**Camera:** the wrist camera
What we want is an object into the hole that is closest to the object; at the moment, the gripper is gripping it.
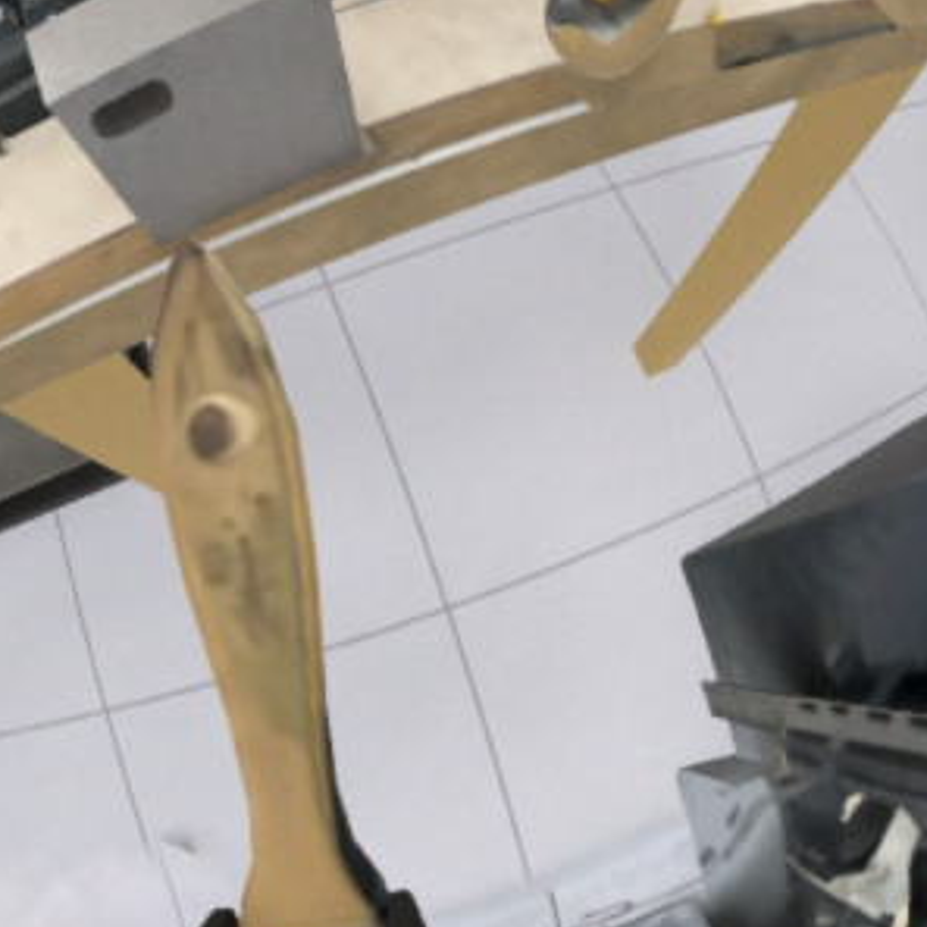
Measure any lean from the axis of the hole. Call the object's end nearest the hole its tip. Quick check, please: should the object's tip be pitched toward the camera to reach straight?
No
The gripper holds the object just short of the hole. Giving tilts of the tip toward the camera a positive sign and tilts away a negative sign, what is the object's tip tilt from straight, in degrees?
+7.3°
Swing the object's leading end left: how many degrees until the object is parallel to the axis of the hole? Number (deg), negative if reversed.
10.5
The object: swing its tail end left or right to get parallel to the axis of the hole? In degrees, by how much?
Right, 10.5°
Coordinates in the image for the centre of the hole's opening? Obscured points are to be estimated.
[132, 110]
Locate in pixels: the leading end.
[189, 242]
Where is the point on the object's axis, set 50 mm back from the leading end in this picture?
[244, 541]
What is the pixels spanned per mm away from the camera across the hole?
3.6
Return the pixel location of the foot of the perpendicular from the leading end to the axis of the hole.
[186, 242]
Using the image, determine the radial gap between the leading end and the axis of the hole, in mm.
0.5 mm
